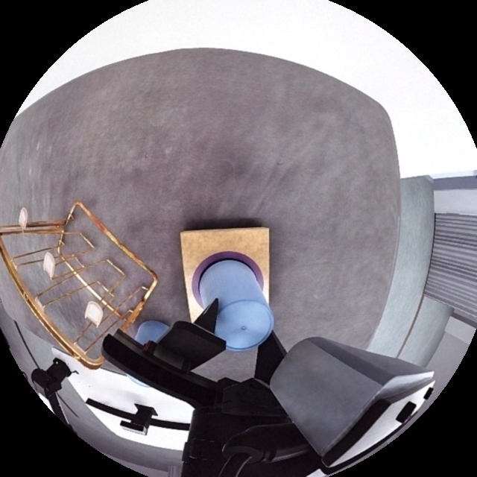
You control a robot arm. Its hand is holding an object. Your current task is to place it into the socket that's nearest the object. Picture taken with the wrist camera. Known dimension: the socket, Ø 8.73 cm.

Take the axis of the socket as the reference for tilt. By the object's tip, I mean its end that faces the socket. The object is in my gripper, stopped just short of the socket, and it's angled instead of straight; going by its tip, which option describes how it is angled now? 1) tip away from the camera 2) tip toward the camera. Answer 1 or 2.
1
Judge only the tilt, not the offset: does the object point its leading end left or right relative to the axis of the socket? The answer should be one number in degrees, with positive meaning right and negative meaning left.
-3.1
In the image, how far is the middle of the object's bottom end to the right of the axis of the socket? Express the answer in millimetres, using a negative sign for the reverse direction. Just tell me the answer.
0.5
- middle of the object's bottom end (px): [228, 288]
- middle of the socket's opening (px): [228, 286]
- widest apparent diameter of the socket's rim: 59 px
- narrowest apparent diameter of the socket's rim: 54 px
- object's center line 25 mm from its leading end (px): [231, 294]
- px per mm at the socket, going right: 0.7
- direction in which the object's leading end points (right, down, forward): [-0.17, -0.06, 0.98]
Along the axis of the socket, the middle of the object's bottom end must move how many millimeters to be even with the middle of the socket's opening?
Unclear at this size: about 0 to 10 mm. A closer look would help.
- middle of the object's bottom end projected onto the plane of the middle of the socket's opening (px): [228, 287]
